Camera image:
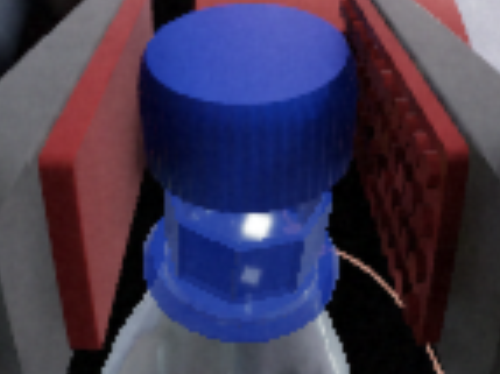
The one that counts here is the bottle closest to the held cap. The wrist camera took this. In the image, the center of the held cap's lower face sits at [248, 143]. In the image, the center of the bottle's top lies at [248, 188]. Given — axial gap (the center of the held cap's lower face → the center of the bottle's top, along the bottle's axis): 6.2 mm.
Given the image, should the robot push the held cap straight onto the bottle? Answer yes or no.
No. Swing the held cap's rear end 5 deg right and 3 deg towards the camera, pivoting on its lower end. Shift the held cap 2.9 mm towards the camera. Then guide it straight on.
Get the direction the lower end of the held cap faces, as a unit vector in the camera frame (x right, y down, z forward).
[0.04, 0.89, 0.46]
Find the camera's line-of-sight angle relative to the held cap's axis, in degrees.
53
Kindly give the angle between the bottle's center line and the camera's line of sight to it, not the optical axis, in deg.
46
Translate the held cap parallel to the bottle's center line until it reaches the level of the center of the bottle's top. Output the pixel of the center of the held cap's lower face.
[245, 174]
